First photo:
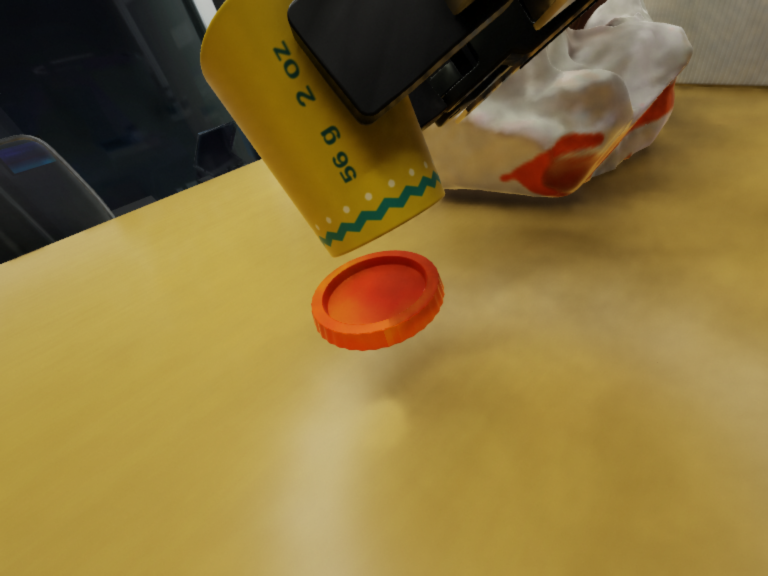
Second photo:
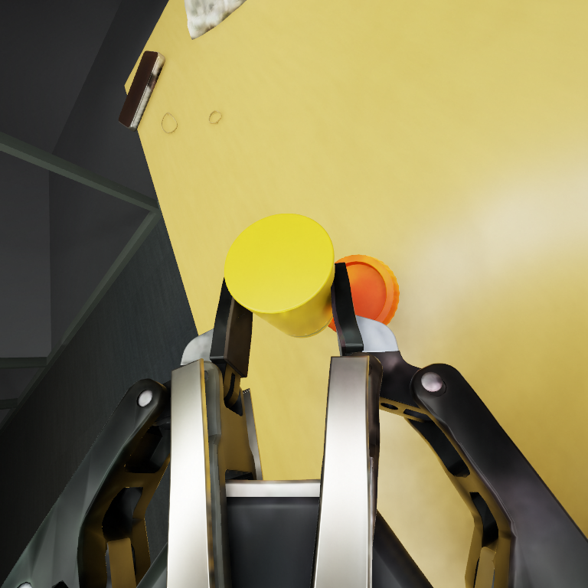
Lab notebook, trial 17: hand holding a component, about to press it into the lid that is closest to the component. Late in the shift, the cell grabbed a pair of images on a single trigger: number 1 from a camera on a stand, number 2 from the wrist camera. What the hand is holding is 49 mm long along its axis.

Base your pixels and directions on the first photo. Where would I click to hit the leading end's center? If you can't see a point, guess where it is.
(387, 226)
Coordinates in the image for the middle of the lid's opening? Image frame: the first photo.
(373, 285)
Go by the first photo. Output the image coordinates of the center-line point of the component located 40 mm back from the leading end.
(308, 78)
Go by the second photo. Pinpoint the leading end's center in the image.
(302, 306)
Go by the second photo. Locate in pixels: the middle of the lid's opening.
(351, 294)
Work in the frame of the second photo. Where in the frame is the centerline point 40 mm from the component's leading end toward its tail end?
(282, 270)
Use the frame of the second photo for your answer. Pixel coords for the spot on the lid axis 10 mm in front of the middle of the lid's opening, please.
(344, 291)
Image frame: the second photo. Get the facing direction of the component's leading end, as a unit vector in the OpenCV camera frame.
[0.23, 0.39, 0.89]
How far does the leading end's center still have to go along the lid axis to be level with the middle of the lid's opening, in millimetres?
28.1 mm
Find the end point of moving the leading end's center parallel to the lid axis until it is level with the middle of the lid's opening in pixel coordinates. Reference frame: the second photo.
(328, 311)
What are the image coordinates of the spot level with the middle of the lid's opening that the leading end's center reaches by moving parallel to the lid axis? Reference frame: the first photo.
(407, 303)
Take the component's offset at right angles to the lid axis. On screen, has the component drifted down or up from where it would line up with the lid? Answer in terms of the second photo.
Down
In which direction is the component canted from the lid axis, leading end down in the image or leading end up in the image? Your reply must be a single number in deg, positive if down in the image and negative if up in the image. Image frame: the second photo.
19
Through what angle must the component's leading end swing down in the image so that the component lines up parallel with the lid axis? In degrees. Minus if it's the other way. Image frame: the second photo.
-19
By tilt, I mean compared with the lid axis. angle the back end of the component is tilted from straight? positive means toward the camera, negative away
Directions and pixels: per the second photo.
+17°
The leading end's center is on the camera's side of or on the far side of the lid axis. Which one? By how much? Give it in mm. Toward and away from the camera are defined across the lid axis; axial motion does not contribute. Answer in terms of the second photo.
far side, 11.4 mm
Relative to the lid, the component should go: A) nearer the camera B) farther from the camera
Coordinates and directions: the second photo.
A
